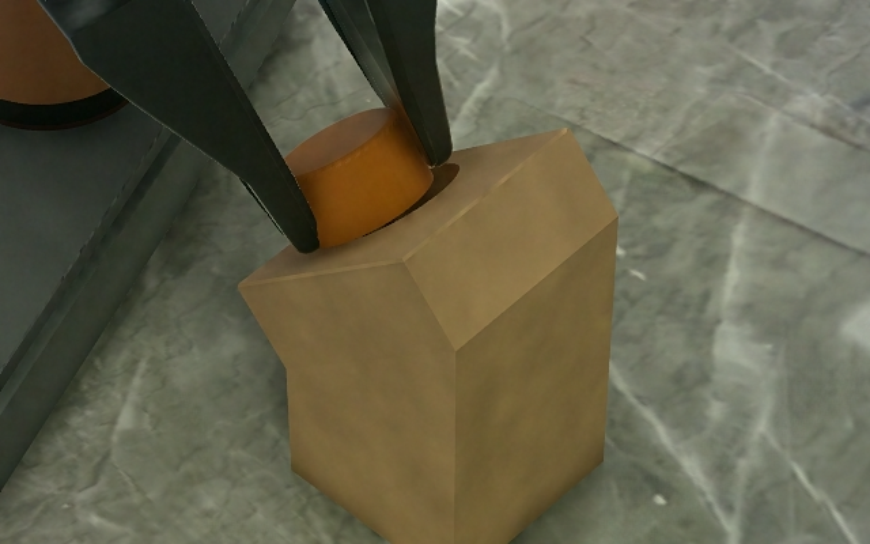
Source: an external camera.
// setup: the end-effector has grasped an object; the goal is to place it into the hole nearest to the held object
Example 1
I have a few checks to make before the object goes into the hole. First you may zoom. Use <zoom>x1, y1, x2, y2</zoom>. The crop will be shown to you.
<zoom>250, 10, 540, 300</zoom>
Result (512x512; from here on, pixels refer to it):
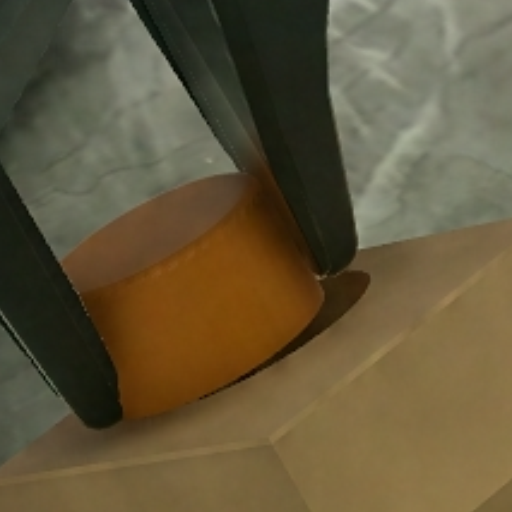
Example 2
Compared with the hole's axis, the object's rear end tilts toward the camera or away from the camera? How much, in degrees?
Toward, 4°
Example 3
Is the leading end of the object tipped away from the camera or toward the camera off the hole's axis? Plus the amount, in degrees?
Away, 4°
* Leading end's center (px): [212, 349]
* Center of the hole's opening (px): [256, 340]
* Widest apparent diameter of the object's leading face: 250 px
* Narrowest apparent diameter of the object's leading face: 73 px
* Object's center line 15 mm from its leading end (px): [149, 237]
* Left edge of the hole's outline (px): [143, 405]
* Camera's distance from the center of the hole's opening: 55.5 cm
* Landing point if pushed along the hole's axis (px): [219, 362]
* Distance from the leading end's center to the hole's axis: 5 mm
